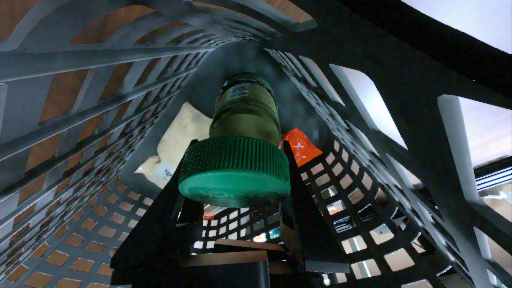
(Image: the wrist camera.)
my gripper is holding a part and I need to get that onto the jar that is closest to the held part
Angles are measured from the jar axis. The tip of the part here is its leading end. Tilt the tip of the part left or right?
Right
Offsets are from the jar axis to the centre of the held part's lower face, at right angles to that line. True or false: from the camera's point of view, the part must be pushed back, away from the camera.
True
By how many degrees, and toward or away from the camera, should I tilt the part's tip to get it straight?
17 degrees, away from the camera.
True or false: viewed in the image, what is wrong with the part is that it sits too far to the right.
False
